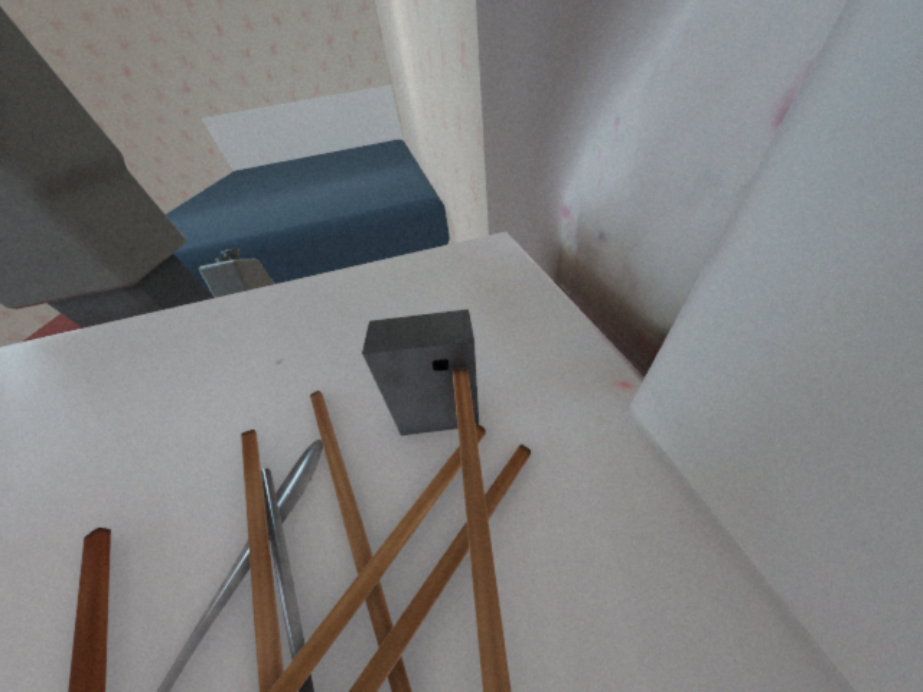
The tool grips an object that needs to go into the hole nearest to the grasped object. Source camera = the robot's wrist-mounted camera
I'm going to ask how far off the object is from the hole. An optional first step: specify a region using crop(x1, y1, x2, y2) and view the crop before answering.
crop(360, 310, 510, 460)
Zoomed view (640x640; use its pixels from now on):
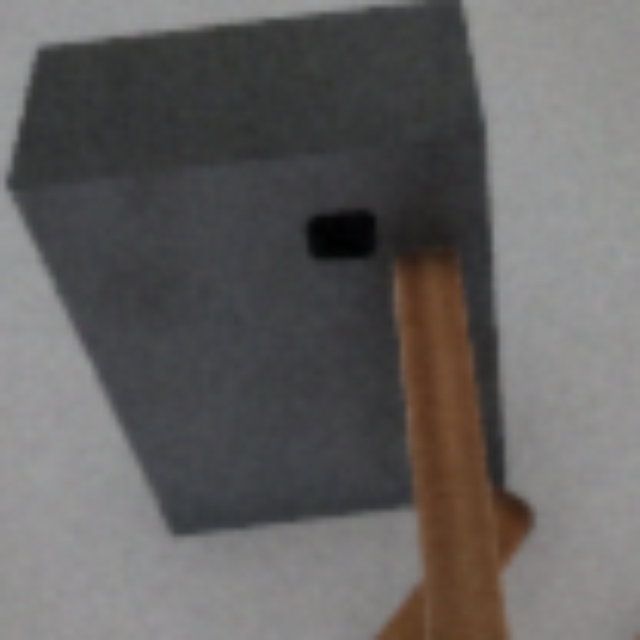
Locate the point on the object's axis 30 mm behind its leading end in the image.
(453,514)
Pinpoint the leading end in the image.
(424,262)
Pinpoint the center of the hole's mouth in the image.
(341,236)
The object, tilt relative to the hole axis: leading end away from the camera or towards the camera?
towards
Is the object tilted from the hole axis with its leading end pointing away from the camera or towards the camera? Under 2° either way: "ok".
towards
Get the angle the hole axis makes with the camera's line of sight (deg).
48°
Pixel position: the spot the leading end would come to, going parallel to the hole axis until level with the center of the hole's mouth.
(422,240)
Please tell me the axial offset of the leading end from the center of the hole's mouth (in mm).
3.4 mm
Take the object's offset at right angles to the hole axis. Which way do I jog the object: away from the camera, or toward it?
toward
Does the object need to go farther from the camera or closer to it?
Closer to the camera, by 1.9 mm.
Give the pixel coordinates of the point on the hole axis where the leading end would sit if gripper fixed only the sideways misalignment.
(343,258)
